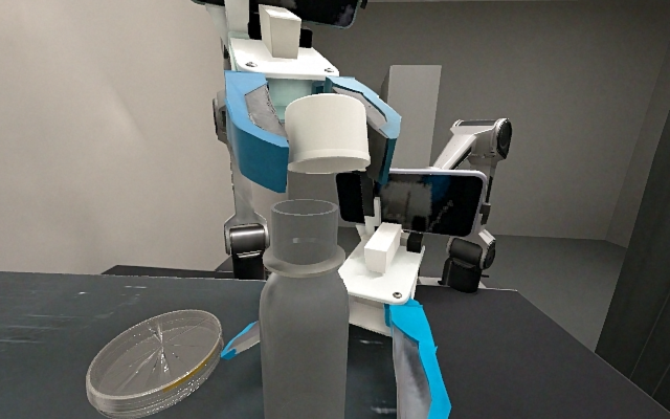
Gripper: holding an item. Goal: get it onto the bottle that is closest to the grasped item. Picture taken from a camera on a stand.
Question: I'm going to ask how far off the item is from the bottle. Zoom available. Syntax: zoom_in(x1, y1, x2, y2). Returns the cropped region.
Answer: zoom_in(190, 70, 410, 290)
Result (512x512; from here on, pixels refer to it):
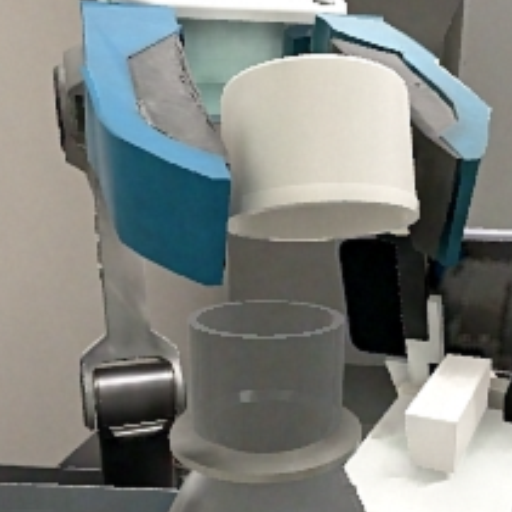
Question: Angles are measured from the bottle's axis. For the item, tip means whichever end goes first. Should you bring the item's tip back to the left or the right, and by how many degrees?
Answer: The left, 4°
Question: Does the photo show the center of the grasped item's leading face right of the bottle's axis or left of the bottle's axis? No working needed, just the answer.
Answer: right
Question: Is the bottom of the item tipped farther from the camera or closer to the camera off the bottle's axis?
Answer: closer
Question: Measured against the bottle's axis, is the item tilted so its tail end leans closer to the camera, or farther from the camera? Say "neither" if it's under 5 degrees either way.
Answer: farther
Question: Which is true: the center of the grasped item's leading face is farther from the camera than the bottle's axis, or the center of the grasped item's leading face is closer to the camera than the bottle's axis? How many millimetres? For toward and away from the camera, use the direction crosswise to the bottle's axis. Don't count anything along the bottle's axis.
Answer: Can't tell exactly from this view: probably between 8.0 mm closer and 2.0 mm farther. I'd look again from closer, or from another side.
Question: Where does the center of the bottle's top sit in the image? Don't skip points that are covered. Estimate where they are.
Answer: [267, 316]
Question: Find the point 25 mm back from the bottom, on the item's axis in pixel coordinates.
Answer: [315, 107]
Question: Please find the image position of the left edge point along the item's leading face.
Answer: [223, 228]
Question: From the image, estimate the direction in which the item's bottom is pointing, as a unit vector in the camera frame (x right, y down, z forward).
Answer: [0.05, 1.00, -0.01]
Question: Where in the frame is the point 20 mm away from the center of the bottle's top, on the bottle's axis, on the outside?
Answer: [267, 226]
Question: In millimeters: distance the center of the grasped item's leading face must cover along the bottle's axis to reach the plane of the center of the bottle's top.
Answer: 20.9 mm
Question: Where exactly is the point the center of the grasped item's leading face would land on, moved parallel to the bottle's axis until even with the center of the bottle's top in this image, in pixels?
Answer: [319, 319]
